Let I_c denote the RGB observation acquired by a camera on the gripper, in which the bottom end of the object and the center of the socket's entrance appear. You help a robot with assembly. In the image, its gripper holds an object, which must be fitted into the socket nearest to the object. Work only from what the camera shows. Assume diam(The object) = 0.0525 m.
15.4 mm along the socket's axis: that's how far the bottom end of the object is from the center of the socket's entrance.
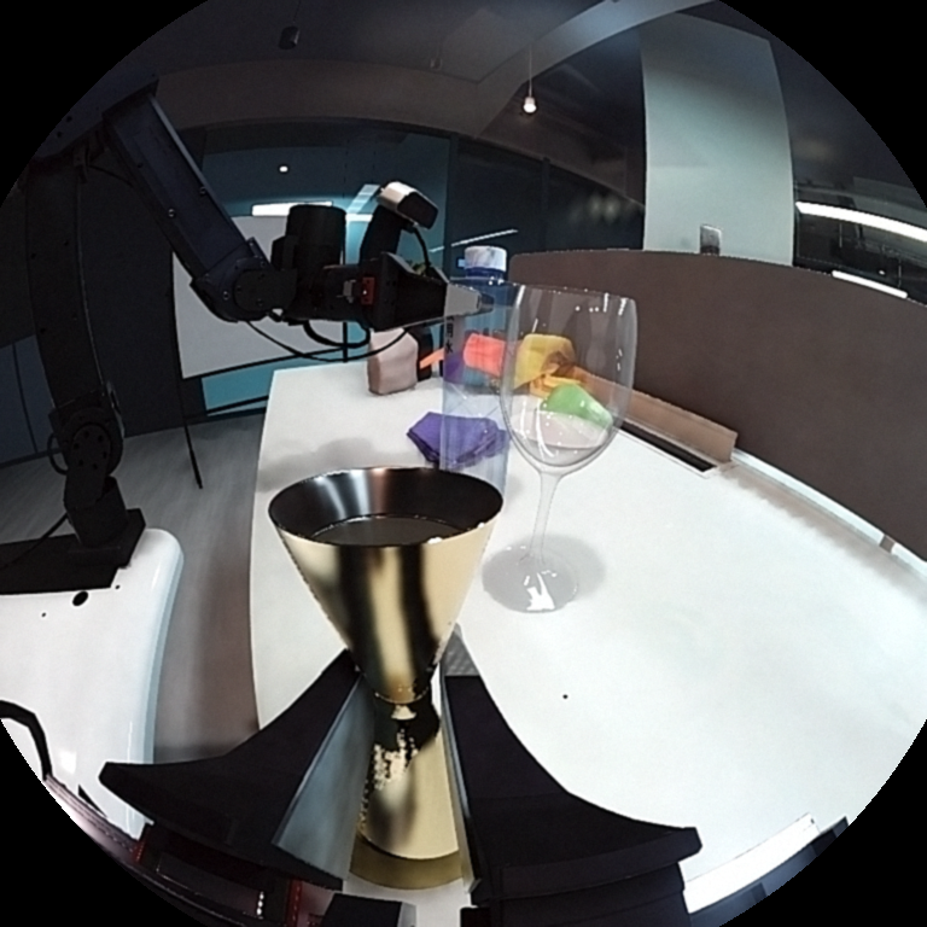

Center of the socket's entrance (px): x=405, y=802
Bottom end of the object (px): x=419, y=799
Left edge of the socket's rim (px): x=342, y=793
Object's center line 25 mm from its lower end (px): x=414, y=772
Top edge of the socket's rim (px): x=410, y=749
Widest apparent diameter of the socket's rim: 129 px
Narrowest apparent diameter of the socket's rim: 108 px
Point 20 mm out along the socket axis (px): x=401, y=793
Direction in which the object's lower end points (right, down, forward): [-0.02, 0.97, 0.23]
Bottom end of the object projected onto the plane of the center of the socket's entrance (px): x=420, y=806
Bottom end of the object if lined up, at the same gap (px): x=402, y=795
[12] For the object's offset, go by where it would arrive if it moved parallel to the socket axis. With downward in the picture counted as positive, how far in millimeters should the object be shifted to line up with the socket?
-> -1.2 mm
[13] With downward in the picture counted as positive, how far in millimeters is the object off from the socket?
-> +1.2 mm
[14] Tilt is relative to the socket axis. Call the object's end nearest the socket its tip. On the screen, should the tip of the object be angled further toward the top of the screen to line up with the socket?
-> Yes
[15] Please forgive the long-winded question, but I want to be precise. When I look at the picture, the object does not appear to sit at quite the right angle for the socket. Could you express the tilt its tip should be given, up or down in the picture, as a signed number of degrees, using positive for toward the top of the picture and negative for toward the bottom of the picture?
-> +12°
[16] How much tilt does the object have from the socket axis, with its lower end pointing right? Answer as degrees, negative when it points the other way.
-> +2
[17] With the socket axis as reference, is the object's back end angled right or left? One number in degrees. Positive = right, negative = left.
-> -2
